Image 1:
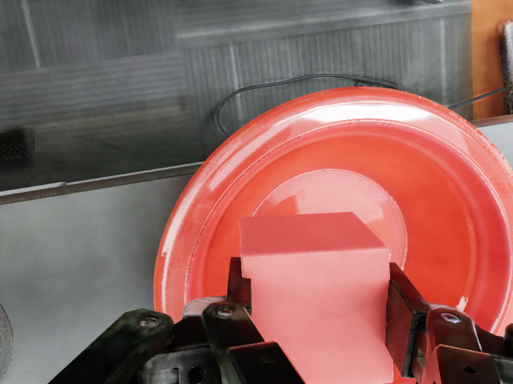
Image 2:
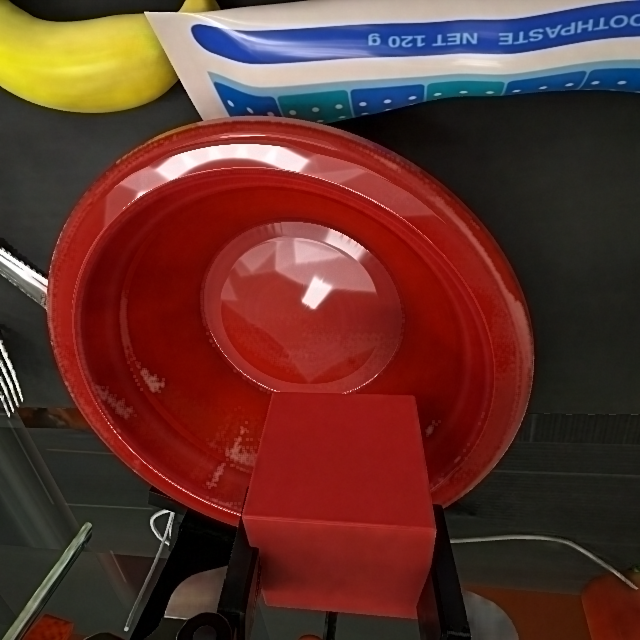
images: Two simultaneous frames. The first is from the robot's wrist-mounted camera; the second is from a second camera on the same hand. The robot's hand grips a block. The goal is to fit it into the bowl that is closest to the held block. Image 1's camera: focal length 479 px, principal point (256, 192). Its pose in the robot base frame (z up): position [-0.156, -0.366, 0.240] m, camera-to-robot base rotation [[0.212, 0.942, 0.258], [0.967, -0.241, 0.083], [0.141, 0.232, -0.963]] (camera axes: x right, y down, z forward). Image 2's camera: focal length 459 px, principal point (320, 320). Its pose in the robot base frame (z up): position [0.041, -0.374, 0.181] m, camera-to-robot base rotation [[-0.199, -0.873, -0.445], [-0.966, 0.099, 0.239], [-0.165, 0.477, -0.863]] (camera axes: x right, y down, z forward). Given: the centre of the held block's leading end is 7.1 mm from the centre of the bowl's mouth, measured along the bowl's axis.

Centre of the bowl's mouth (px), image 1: (356, 291)
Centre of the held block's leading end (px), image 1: (299, 268)
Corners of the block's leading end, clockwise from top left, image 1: (239, 216), (356, 211), (356, 317), (244, 323)
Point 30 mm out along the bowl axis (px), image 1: (383, 325)
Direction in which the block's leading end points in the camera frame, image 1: [-0.04, -0.16, 0.99]
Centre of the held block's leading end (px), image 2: (345, 441)
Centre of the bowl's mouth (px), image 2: (271, 384)
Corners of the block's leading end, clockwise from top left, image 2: (272, 390), (419, 393), (408, 485), (282, 480)
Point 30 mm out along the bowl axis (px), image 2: (246, 443)
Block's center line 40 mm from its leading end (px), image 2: (341, 549)
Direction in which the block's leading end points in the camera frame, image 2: [0.07, -0.55, 0.83]
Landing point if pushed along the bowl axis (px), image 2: (347, 427)
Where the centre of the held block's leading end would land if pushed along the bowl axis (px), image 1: (295, 261)
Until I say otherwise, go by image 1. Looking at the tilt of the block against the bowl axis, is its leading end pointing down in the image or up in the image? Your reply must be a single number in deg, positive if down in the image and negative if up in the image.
4
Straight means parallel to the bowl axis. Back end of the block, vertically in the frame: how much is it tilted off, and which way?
4°, up
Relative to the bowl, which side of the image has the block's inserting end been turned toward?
Right
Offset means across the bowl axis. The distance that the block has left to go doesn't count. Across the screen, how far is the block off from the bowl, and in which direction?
28.2 mm to the left
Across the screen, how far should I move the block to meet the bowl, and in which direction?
28.2 mm to the right
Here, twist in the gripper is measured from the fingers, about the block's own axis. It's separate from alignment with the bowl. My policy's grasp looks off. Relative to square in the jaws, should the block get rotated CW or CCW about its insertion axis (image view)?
CW
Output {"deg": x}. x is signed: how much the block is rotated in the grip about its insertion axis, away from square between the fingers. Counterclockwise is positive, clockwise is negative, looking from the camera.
{"deg": 5}
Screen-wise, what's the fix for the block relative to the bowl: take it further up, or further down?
Take it further down on the screen.
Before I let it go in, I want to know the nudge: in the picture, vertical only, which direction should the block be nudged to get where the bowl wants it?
Down
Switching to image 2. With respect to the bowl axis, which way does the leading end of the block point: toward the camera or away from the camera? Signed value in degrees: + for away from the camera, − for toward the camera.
-3
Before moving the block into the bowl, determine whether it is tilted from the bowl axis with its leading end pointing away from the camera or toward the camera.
Toward
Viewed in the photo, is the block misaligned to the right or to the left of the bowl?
Right
